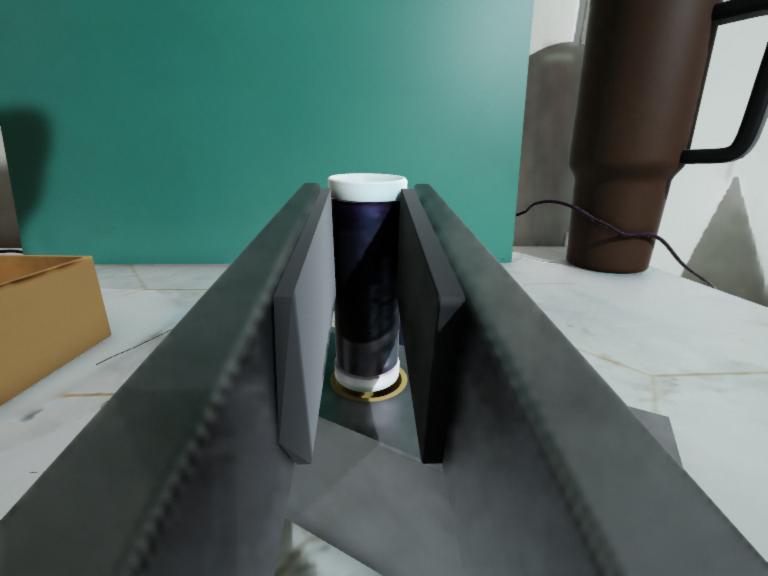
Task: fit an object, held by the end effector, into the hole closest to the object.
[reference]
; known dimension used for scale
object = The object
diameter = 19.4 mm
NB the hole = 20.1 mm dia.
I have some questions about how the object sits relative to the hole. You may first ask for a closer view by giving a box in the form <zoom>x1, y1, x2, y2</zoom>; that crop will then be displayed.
<zoom>180, 90, 530, 440</zoom>
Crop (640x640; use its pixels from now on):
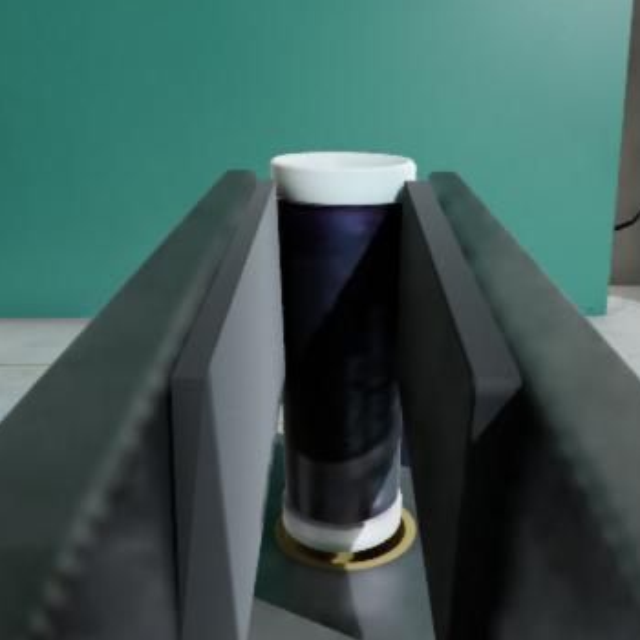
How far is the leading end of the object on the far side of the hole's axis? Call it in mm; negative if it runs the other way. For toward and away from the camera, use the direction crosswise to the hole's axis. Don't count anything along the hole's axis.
-0.2
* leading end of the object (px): (342, 516)
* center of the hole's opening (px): (345, 526)
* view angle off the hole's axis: 57 degrees
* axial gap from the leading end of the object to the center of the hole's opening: 2.0 mm
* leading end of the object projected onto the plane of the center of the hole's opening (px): (342, 527)
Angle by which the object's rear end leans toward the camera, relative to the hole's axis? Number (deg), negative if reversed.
4
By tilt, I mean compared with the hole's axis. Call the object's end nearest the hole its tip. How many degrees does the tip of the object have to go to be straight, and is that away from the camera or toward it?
4°, toward the camera
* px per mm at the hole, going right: 6.0
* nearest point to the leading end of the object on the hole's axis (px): (345, 516)
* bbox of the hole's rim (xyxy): [284, 495, 405, 562]
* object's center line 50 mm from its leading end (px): (343, 213)
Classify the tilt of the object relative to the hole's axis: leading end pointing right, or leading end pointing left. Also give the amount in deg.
0 degrees
